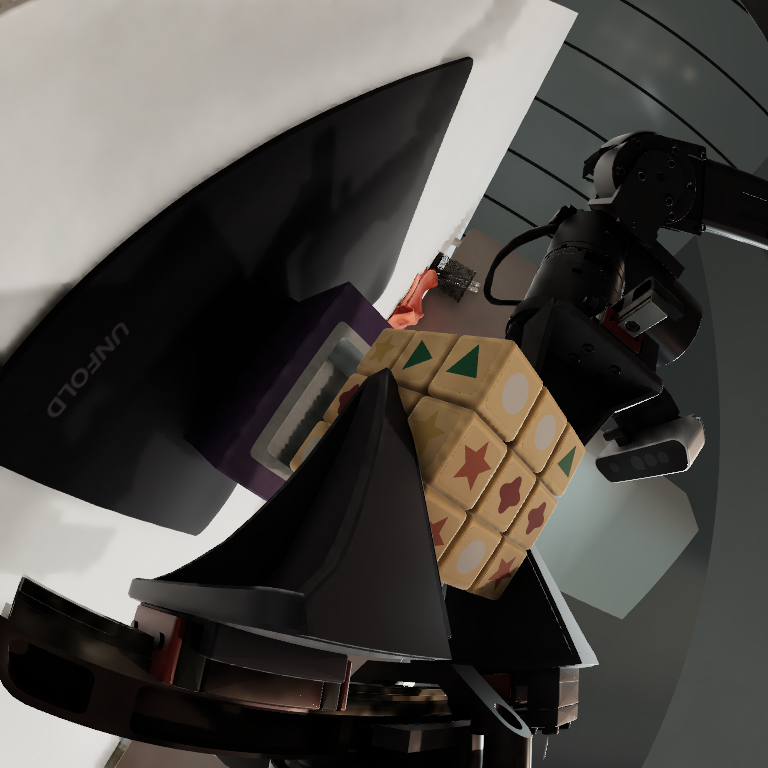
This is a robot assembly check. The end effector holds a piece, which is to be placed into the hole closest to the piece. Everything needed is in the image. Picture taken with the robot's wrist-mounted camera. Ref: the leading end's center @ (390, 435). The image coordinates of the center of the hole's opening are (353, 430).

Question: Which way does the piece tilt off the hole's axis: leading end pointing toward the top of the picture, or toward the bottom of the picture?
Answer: up

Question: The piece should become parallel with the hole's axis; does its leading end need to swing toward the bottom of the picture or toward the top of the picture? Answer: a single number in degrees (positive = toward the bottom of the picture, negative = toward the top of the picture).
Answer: 10

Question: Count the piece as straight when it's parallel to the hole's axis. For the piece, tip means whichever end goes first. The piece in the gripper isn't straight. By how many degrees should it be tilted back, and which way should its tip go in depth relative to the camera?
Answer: 2°, tip toward the camera

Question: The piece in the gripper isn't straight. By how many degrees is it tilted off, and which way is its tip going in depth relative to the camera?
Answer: 2°, tip away from the camera

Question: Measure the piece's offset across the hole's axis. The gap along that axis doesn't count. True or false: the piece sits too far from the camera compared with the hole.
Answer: False

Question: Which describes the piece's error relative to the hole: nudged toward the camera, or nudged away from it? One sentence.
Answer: It's nudged toward the camera.

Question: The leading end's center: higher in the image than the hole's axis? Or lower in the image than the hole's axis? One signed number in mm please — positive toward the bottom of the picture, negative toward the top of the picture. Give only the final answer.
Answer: -0.5

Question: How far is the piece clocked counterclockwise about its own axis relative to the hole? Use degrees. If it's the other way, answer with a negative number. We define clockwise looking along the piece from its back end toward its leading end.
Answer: 3

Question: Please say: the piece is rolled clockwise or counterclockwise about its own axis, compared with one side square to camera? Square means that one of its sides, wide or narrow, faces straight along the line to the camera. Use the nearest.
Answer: clockwise
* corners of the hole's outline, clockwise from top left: (343, 334), (423, 413), (364, 517), (264, 450)
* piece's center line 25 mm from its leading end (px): (432, 457)
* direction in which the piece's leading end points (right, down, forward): [-0.52, -0.17, 0.84]
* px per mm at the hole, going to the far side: 1.9
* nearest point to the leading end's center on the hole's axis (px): (399, 439)
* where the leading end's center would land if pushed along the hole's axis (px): (344, 427)
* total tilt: 10°
